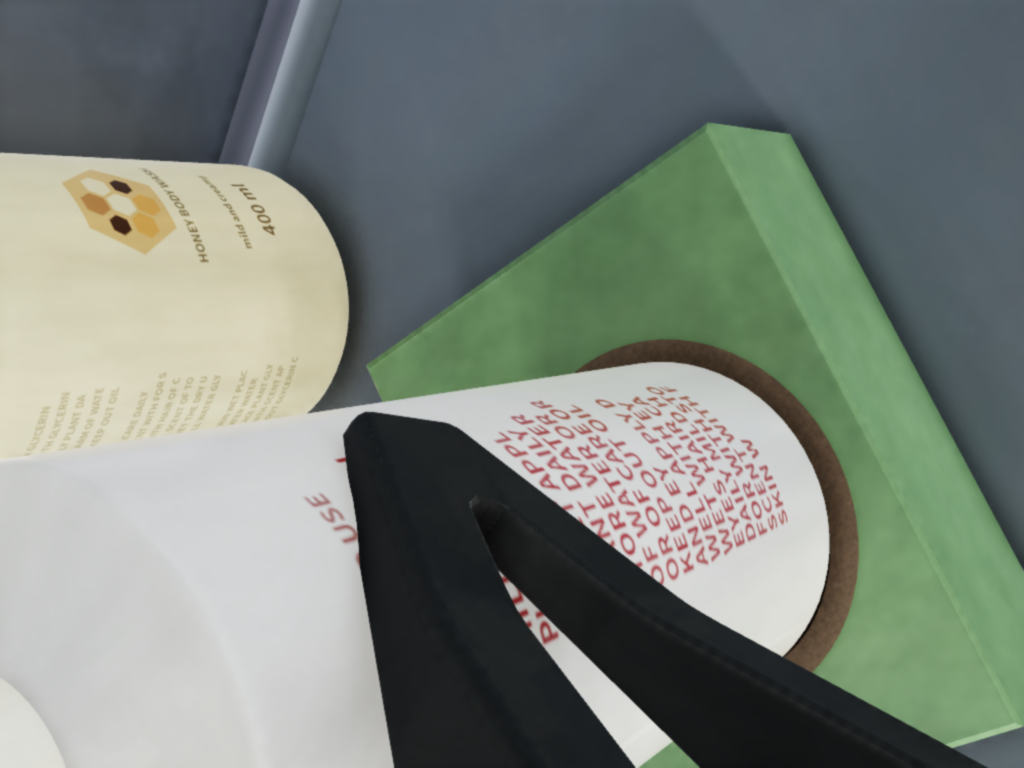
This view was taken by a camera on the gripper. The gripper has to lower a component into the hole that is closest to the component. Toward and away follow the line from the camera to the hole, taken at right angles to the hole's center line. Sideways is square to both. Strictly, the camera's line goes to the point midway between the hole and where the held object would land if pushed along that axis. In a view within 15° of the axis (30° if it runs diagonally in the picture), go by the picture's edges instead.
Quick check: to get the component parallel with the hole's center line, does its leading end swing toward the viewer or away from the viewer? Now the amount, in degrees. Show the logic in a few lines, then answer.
If it were straight, the component would be seen about 31° from end-on
It's seen about 28° from end-on
Its tail end leans 31 - 28 = 3° toward the viewer, so its leading end points away from the viewer
Answer: 3° toward
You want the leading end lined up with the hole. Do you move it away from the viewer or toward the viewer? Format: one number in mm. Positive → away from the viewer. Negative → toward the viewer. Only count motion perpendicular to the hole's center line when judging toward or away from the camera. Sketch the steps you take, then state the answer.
Leading end at [671, 525], hole at [673, 528]
Gap along the axis ≈ 5.7 mm
Pushed straight in, it lands at [686, 518]
Its miss has a component of 16.0 px toward the viewer
Scale that way ≈ 4.7 px/mm
Offset = 16.0 / 4.7 = 3.4 mm
Answer: 3.4
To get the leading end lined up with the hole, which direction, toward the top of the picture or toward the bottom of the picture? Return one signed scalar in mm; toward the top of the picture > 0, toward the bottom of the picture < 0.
-0.6
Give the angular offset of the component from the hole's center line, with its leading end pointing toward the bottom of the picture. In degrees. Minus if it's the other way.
0
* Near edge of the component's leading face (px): [814, 463]
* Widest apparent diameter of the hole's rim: 330 px
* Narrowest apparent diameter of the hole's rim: 280 px
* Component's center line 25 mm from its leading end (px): [605, 552]
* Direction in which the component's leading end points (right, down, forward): [0.54, -0.08, 0.84]
